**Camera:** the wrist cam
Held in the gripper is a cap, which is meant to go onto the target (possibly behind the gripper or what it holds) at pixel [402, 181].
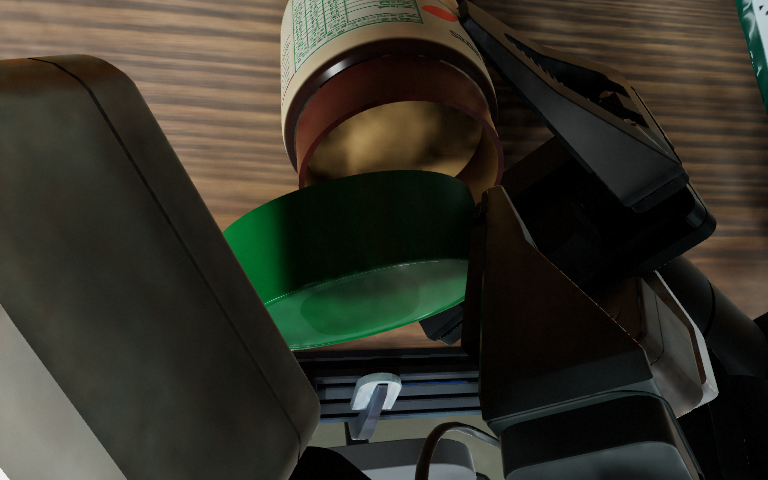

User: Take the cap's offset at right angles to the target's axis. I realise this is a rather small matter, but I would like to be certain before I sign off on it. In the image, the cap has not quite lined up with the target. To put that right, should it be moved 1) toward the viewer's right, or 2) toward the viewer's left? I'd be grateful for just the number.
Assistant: 1
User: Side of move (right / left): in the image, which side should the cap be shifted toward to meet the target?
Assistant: Right
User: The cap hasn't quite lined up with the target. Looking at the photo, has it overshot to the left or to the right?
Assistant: It has overshot to the left.
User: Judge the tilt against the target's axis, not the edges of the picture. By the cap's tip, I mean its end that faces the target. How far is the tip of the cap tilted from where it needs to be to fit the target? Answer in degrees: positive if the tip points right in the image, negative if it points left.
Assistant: -5.4°
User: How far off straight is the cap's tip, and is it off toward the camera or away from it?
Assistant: 21.9°, toward the camera
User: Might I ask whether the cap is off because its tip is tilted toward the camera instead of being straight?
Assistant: Yes
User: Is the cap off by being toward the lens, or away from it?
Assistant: Toward the lens, 6.0 mm.
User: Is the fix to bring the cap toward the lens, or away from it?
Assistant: Away from the lens, 6.0 mm.
